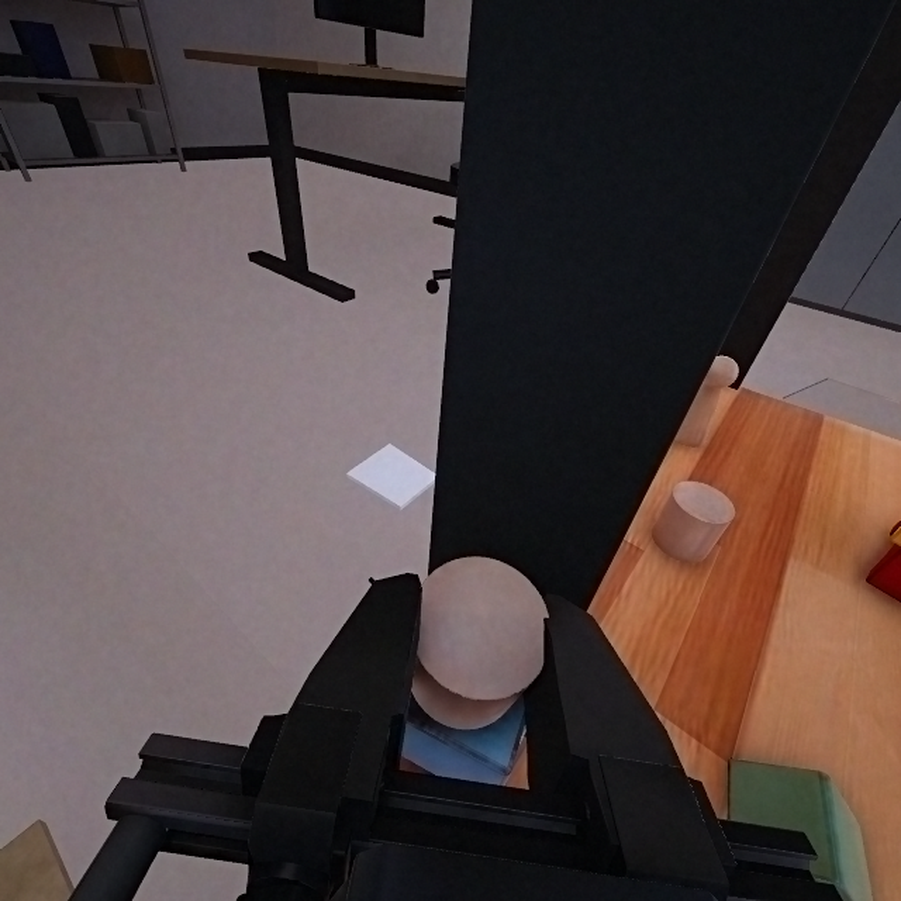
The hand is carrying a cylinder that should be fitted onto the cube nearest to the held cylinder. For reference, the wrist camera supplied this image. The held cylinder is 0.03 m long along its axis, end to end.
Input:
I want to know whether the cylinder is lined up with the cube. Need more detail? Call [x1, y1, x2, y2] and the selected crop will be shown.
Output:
[260, 500, 620, 860]
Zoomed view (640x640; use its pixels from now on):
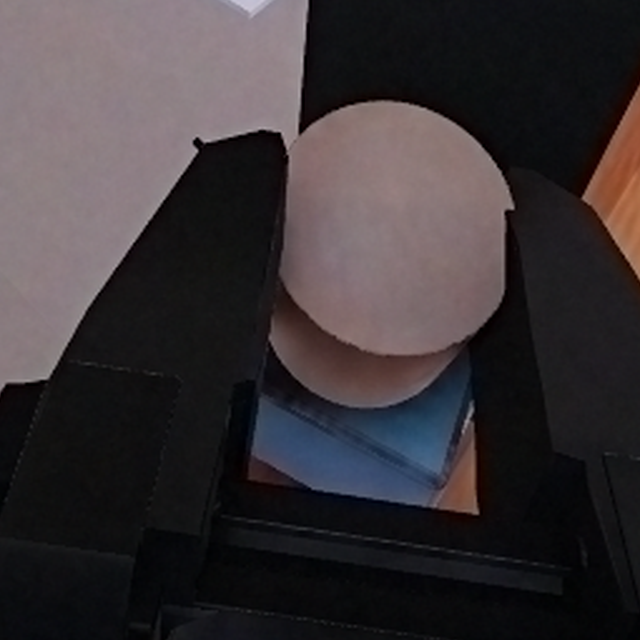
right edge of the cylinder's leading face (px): [462, 322]
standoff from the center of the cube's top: 10.3 mm
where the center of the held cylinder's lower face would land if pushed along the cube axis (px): [356, 322]
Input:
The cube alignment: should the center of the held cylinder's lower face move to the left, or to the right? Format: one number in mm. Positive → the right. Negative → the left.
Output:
4.1
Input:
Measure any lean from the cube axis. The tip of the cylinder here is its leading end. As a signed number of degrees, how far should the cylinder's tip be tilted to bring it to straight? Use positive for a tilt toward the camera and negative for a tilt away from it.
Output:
+9°
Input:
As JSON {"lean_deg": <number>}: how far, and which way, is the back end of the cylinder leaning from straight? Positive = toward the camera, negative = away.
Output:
{"lean_deg": 9}
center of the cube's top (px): [381, 333]
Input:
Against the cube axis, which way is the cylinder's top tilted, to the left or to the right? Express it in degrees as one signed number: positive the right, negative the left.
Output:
4
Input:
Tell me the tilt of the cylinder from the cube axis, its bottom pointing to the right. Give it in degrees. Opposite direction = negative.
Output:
-4
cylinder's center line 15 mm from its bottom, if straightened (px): [373, 236]
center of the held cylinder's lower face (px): [362, 290]
